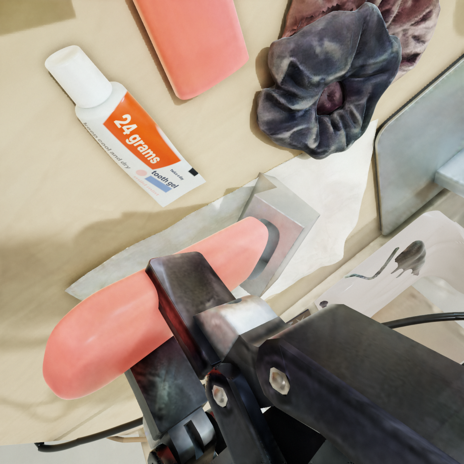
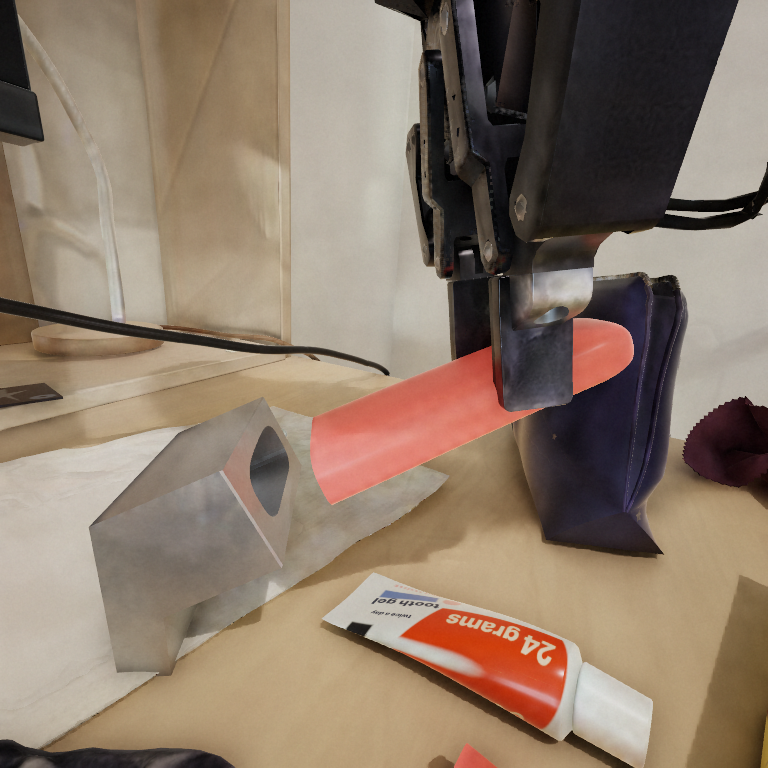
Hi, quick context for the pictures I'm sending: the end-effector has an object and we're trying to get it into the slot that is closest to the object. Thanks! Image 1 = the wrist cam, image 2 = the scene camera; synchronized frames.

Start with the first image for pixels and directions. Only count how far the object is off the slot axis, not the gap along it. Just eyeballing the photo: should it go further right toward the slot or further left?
It should go further left.

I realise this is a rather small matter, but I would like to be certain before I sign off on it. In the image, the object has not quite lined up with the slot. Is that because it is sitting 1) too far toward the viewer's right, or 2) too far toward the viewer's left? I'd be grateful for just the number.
1

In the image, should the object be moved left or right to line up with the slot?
Left

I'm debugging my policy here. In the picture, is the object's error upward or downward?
Upward
